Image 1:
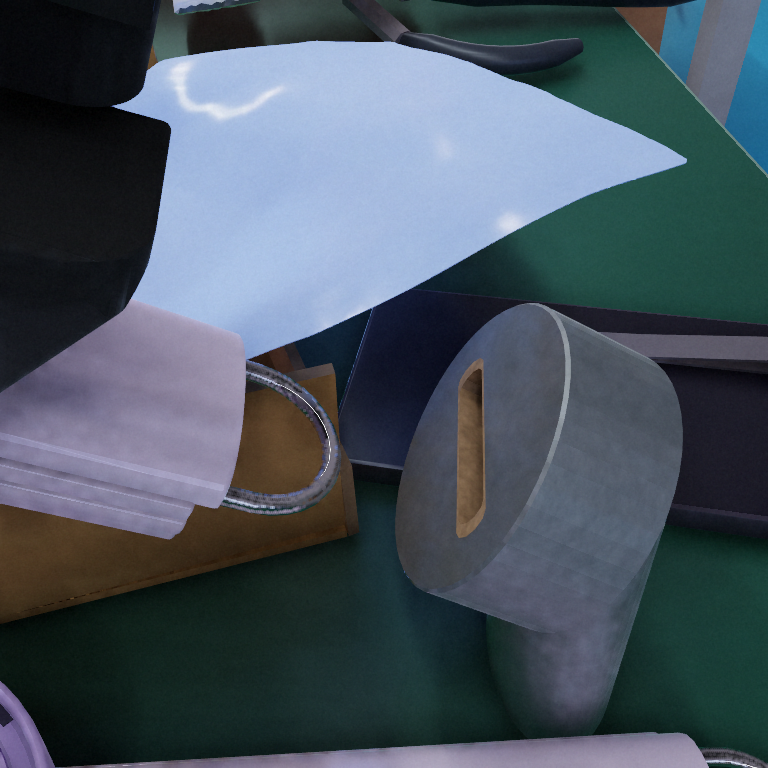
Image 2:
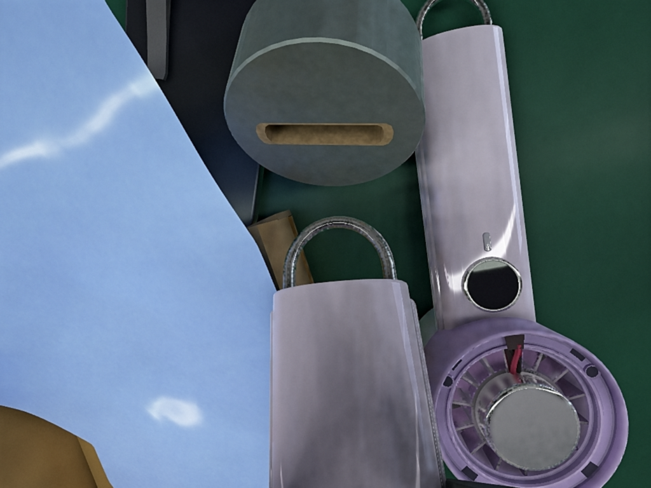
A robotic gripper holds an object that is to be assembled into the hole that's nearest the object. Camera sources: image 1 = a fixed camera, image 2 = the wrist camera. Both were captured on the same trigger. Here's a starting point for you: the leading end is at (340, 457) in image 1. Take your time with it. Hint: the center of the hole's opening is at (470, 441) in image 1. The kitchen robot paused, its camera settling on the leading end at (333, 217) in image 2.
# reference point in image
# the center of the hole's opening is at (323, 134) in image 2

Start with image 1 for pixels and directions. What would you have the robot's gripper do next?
Tilt the object's back end 6° toward the top of the picture and 6° away from the viewer, pivoting on its leading end. Move the object 11.7 mm toward the top of the picture and 7.4 mm toward the viewer. Then guide it straight in.
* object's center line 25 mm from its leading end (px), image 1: (210, 421)
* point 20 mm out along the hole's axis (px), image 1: (374, 400)
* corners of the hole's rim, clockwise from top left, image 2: (262, 124), (385, 125), (382, 144), (269, 142)
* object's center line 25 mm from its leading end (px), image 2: (340, 298)
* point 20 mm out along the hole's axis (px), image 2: (317, 195)
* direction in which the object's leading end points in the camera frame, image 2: [-0.06, -0.92, 0.39]
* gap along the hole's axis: 19.6 mm
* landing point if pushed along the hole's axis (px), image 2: (338, 163)
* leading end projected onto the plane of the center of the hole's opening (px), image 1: (431, 493)
